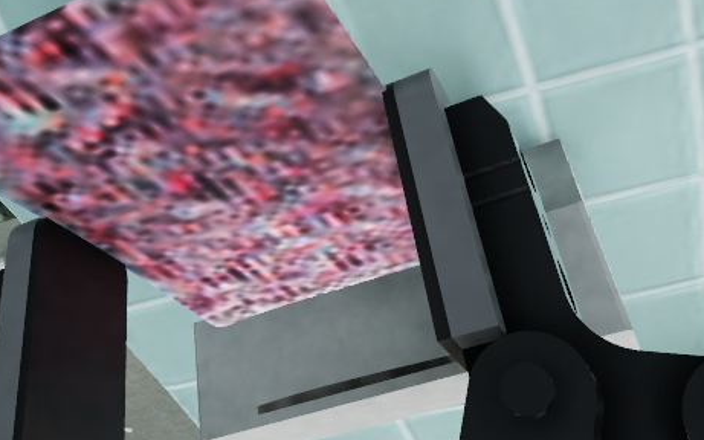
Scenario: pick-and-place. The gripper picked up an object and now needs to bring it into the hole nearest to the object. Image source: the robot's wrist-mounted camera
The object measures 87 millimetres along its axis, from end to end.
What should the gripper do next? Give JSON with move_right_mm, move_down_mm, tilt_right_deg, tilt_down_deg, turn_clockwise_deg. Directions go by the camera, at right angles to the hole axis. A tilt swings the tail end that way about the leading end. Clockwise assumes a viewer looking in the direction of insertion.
{"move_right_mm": -8.4, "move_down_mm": 8.5, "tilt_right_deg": 0, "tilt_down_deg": 1, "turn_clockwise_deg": 0}
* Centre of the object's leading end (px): (345, 285)
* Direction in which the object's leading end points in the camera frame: [0.45, 0.49, 0.74]
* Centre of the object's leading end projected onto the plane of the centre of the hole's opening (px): (403, 336)
